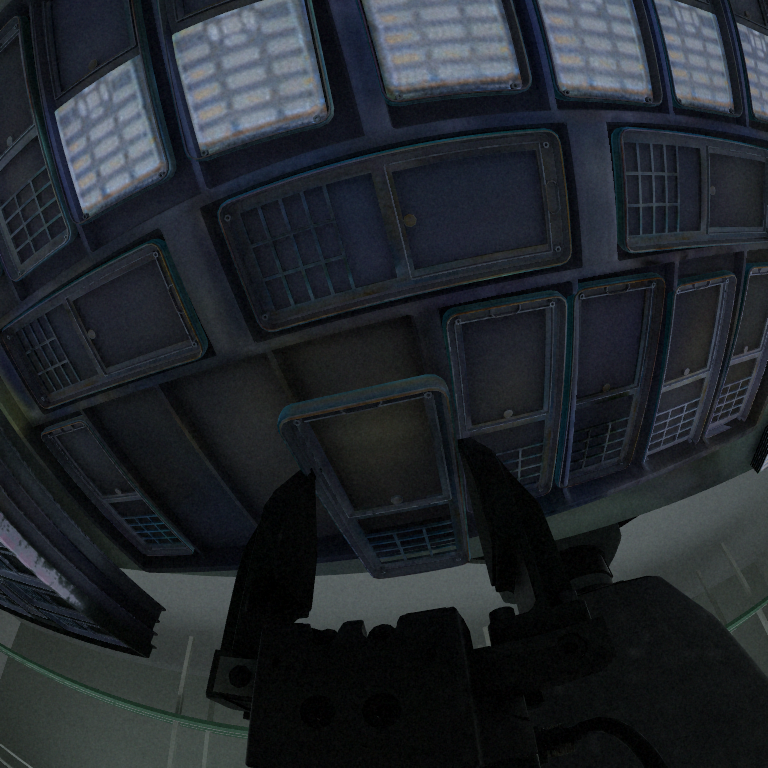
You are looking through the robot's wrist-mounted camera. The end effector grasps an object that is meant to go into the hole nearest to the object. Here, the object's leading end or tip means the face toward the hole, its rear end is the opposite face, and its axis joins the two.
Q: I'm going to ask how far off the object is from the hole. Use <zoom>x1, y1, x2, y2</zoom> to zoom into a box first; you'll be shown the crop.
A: <zoom>80, 240, 540, 700</zoom>
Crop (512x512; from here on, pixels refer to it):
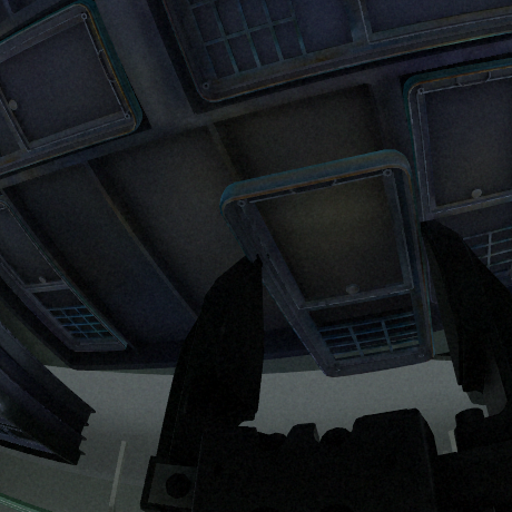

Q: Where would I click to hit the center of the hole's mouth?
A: [339, 240]

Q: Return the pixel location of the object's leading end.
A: [353, 290]

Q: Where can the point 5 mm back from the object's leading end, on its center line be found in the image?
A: [354, 301]

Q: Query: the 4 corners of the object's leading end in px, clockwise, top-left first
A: [218, 183], [403, 142], [432, 346], [326, 365]

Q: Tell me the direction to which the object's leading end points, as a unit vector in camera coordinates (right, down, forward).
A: [-0.06, -0.61, 0.79]

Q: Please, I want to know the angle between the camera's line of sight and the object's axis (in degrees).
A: 55.9 deg

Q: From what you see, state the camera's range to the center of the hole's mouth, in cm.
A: 18.9 cm

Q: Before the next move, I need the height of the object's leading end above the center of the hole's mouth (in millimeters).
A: 32 mm

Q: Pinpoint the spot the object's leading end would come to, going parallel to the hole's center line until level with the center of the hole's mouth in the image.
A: [347, 234]

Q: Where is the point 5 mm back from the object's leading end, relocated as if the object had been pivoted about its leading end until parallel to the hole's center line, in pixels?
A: [354, 300]

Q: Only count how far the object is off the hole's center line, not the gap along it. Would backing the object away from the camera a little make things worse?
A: No

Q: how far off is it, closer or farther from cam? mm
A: closer, 3 mm

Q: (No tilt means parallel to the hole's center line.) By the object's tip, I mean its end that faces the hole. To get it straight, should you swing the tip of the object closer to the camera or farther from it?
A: farther

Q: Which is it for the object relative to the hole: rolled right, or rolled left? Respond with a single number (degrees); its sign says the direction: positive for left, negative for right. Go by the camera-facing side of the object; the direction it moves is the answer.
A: -1.8

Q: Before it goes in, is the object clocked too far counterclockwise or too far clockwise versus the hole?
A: clockwise
